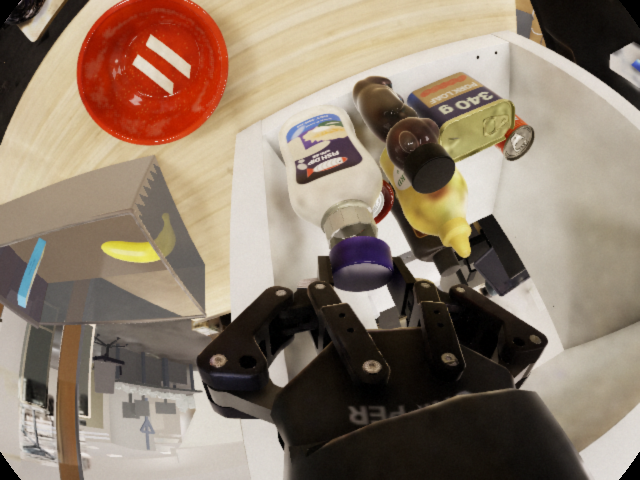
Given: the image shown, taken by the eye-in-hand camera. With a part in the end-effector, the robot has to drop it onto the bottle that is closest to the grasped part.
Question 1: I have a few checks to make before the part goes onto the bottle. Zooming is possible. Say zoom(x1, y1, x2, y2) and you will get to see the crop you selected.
zoom(280, 170, 390, 280)
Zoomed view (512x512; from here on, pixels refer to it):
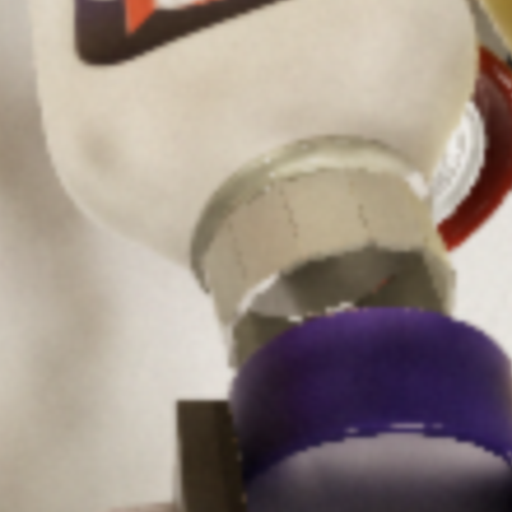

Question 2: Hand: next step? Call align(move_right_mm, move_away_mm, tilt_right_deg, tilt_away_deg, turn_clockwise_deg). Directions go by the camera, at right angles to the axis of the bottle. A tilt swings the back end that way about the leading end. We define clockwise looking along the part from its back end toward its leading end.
align(-0.4, 4.5, 11, 2, 0)

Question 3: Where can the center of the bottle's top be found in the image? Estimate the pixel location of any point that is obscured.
(342, 322)

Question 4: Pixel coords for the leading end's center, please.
(369, 393)

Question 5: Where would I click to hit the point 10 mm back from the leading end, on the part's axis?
(375, 456)

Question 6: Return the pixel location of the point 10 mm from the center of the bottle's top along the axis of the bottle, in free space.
(361, 377)

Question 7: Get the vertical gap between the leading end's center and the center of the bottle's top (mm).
16

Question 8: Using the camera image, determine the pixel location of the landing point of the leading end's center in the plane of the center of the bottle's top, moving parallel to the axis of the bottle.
(339, 305)

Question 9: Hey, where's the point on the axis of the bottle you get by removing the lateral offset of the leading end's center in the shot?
(372, 409)
